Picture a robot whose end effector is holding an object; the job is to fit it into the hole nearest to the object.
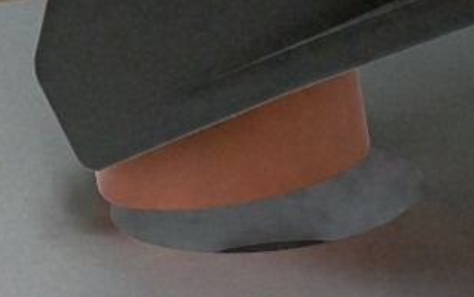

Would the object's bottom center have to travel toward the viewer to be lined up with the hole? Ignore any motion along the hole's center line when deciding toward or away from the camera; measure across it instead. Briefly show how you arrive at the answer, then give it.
Bottom at (234, 167), hole at (266, 195)
Gap along the axis ≈ 2.8 mm
Pushed straight in, it lands at (236, 194)
Its miss has a component of 4.7 px away from the viewer
Scale that way ≈ 3.48 px/mm
Offset = 4.7 / 3.48 = 1.4 mm
=> Yes
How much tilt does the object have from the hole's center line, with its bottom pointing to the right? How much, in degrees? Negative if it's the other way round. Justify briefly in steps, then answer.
Bottom at (234, 167)
10 mm back along its center line: (217, 70)
If it were straight, that would be at (224, 72)
The difference has a component of 6.6 px to the left
At about 10.24 px/mm, that's 6.6 / 10.24 = 0.6 mm
Its top leans asin(0.6 / 10) = 3° that way, so its bottom points to the right
=> 3
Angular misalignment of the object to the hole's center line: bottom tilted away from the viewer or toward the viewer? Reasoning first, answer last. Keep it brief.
If it were straight, the object would be seen about 70° from end-on
It's seen about 75° from end-on
Its top leans 75 - 70 = 5° away from the viewer, so its bottom points toward the viewer
=> Toward
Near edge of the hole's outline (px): (272, 251)
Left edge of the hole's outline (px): (109, 211)
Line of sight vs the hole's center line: 70 degrees
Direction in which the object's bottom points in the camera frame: [0.18, 0.94, 0.28]
